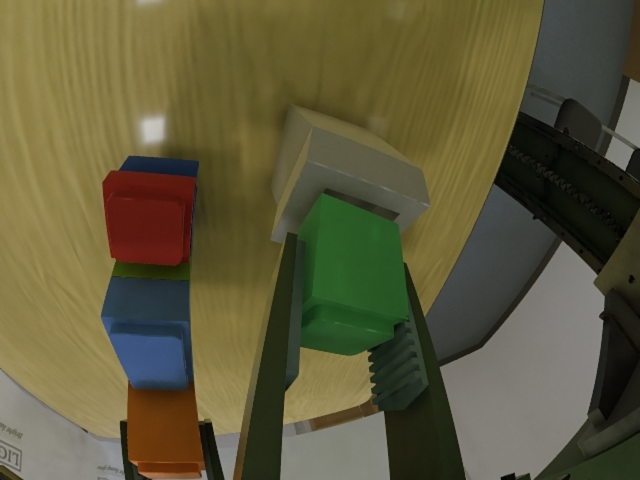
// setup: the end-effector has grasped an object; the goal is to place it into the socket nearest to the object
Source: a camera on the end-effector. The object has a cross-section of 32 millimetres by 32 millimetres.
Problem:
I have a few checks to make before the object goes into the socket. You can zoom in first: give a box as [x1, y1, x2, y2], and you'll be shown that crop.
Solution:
[120, 60, 470, 410]
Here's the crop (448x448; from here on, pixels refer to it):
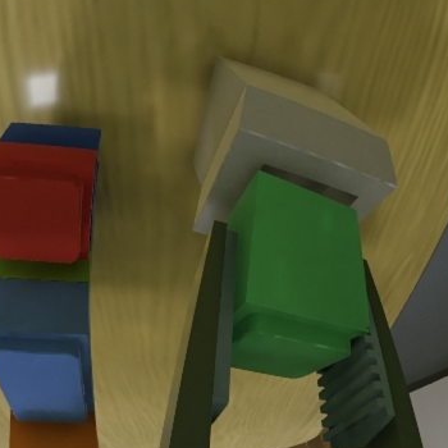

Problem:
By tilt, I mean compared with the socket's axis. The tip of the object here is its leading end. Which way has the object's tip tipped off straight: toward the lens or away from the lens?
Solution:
Away from the lens, by 4.5°.

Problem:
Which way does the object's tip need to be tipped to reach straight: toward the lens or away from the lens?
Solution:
Toward the lens, by 4.5°.

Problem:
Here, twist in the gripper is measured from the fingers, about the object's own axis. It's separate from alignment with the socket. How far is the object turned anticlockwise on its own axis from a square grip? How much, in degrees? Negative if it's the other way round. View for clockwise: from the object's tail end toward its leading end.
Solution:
-6.2

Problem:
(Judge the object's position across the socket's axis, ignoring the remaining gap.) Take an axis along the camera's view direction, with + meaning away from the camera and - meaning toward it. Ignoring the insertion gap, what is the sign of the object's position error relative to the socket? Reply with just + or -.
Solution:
-

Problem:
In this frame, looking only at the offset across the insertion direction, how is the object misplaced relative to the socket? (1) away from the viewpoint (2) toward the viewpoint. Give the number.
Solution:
2

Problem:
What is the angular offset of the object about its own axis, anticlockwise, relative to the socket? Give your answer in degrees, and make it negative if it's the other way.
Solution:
-3.5

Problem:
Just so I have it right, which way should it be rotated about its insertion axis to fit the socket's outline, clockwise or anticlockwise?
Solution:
Anticlockwise

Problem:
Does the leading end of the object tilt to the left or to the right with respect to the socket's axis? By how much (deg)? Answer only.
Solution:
0.7° left

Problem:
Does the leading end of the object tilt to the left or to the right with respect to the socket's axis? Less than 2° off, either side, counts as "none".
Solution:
none

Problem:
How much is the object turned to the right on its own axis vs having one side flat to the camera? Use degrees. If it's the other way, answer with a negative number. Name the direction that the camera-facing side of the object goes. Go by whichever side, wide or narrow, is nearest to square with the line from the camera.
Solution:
27.1
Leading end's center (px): (283, 222)
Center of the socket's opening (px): (290, 210)
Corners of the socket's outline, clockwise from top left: (263, 163), (359, 196), (310, 245), (228, 222)
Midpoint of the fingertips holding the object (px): (279, 272)
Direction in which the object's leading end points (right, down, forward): [0.07, -0.78, 0.62]
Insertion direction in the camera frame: [0.08, -0.83, 0.56]
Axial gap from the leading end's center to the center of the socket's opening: 12.2 mm
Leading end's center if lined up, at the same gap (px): (289, 239)
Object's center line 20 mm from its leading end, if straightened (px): (280, 281)
